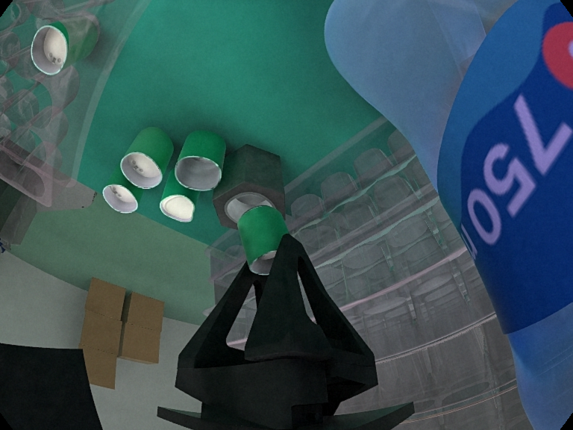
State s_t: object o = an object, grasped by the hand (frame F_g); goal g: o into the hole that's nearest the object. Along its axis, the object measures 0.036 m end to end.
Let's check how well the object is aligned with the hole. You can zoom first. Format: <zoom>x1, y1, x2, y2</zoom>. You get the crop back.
<zoom>180, 150, 310, 280</zoom>
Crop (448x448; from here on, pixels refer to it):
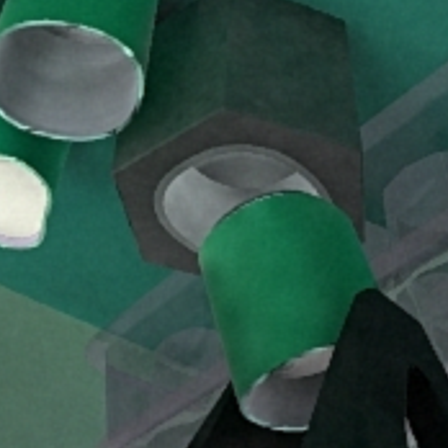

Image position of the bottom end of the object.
[272, 229]

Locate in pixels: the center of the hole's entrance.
[244, 210]

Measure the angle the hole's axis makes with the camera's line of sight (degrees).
49 deg

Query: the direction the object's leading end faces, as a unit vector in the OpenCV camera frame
[-0.33, -0.76, 0.56]

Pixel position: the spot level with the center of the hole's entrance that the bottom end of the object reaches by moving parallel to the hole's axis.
[271, 199]

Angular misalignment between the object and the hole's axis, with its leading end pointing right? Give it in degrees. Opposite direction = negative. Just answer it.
-14

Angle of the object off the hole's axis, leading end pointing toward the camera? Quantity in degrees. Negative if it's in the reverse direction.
+2

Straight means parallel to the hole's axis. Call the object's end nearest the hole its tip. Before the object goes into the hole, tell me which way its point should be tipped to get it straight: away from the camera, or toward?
Away

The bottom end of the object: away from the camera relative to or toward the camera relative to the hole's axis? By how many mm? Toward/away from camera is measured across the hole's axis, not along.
Toward, 3.1 mm

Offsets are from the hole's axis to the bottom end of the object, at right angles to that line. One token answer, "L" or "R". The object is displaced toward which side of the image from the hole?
R

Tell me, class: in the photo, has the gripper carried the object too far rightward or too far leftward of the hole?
It has carried it too far rightward.
